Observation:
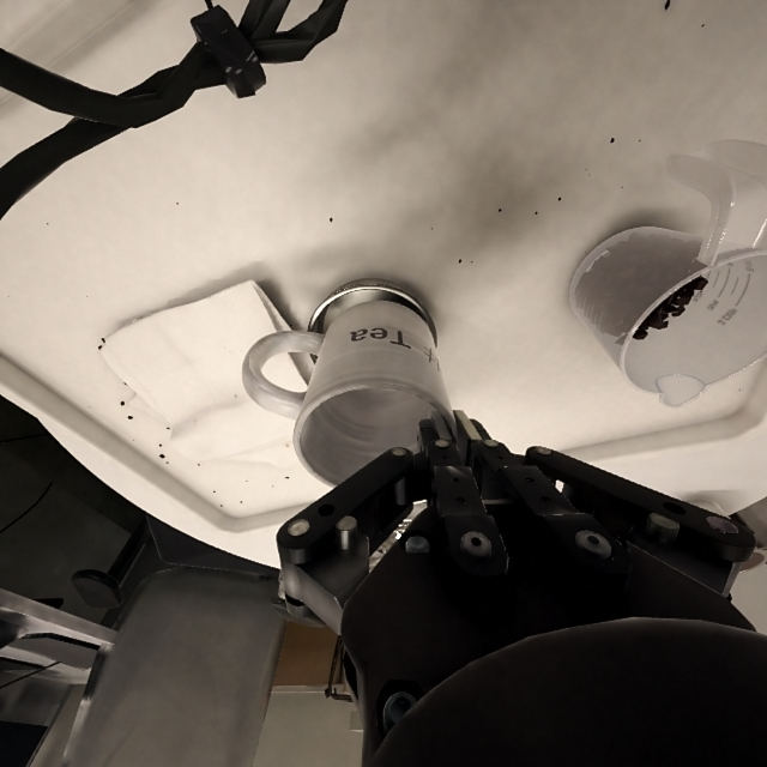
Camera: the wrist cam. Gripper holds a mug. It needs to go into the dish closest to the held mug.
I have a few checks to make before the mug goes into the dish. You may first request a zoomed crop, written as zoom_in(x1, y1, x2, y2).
zoom_in(220, 200, 520, 500)
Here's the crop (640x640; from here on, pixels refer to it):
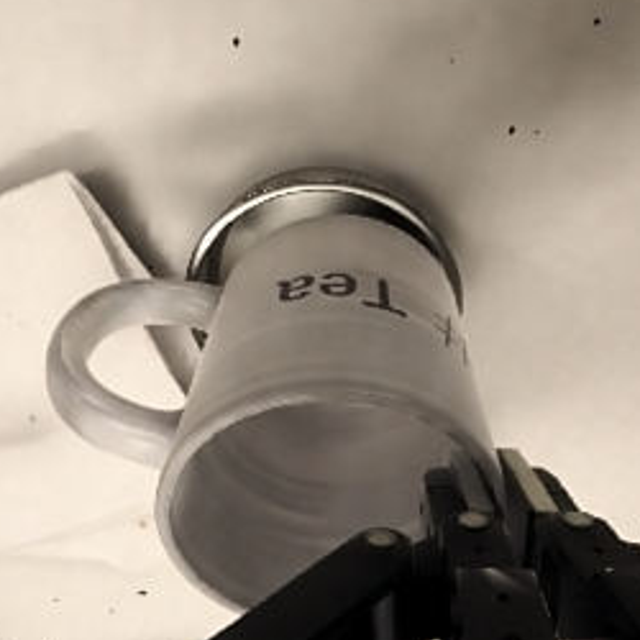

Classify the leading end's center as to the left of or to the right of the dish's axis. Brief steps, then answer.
Leading end at (338, 325), dish at (323, 314)
Gap along the axis ≈ 5.7 mm
Pushed straight in, it lands at (338, 316)
Its miss has a component of 15.1 px to the right
Scale that way ≈ 2.81 px/mm
Offset = 15.1 / 2.81 = 5.4 mm
Answer: Right

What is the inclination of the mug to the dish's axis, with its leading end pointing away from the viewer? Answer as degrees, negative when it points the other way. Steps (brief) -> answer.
If it were straight, the mug would be seen about 34° from end-on
It's seen about 30° from end-on
Its tail end leans 34 - 30 = 4° toward the viewer, so its leading end points away from the viewer
Answer: +4
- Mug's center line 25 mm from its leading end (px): (337, 365)
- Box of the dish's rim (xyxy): [195, 191, 449, 410]
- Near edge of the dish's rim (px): (328, 191)
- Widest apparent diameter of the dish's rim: 254 px
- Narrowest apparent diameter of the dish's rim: 217 px
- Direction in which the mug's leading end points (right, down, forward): [0.00, -0.59, 0.81]
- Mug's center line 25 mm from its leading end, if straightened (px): (337, 368)
